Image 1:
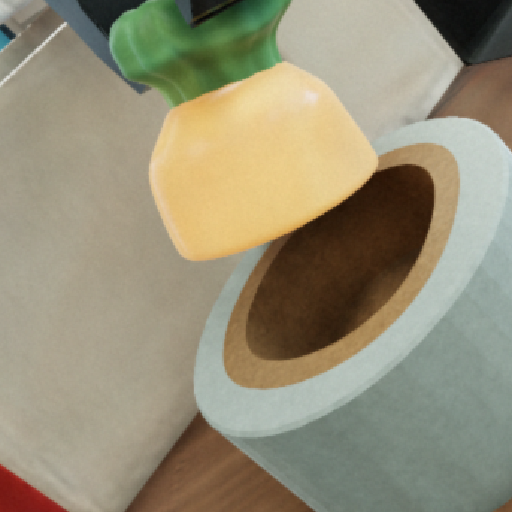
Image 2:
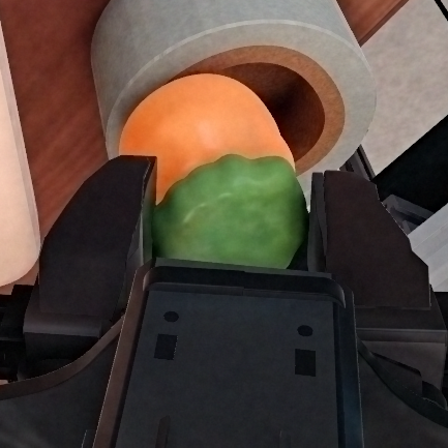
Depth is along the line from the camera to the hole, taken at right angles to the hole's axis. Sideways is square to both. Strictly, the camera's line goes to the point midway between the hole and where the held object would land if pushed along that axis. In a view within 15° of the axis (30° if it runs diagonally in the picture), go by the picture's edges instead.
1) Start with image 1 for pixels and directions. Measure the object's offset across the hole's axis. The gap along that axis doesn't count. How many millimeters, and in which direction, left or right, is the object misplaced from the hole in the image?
1 mm, left
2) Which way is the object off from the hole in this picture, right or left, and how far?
Left, 1 mm
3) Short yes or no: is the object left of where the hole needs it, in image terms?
Yes
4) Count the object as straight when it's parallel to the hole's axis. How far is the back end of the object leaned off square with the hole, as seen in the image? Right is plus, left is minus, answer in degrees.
19°
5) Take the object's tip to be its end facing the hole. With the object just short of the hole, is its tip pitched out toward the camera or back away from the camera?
Out toward the camera
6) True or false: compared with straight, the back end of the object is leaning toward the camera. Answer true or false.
false
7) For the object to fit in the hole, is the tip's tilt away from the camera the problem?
No
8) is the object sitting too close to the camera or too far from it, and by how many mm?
too far from the camera, 12 mm
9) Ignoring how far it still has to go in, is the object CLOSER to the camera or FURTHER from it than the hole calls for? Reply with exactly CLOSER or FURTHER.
FURTHER
